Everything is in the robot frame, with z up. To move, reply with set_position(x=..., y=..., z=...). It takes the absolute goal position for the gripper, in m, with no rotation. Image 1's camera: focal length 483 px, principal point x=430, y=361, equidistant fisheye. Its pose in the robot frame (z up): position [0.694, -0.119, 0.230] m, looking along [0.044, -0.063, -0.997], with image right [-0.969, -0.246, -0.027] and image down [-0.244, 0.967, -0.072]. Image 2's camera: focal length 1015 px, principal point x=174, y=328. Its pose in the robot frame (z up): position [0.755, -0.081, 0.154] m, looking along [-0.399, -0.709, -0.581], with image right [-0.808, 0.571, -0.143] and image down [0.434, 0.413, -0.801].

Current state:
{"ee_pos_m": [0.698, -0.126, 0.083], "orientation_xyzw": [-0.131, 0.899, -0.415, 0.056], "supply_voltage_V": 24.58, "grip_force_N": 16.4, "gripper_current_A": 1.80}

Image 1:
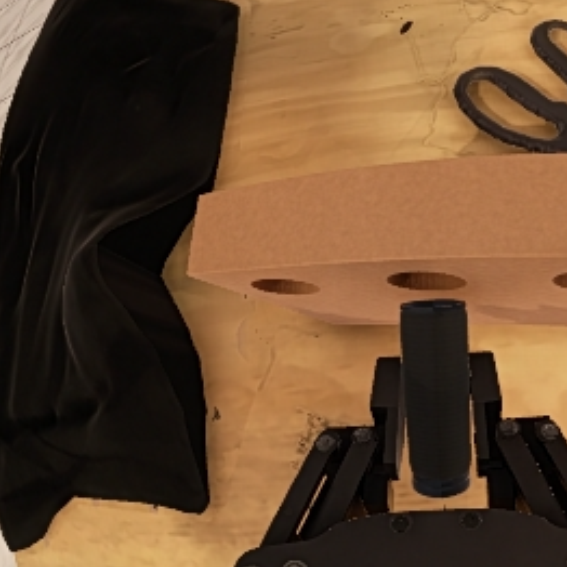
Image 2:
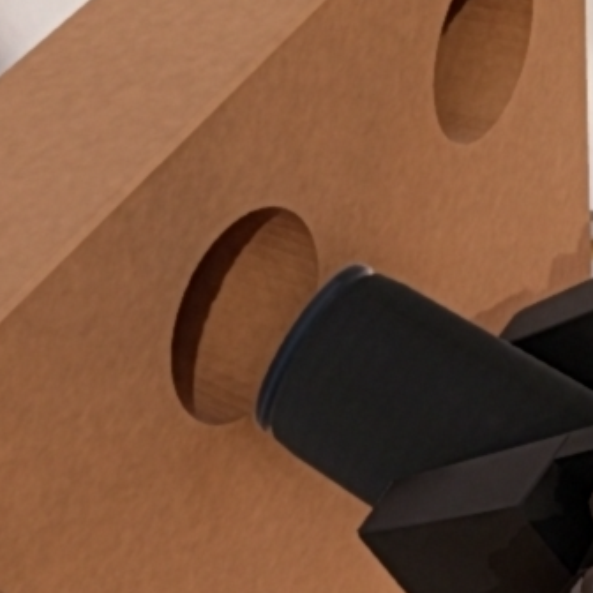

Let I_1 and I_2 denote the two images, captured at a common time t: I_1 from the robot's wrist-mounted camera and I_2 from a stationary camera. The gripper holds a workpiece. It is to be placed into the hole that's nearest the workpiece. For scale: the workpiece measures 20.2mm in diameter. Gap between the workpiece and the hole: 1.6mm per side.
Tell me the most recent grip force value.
16.4 N
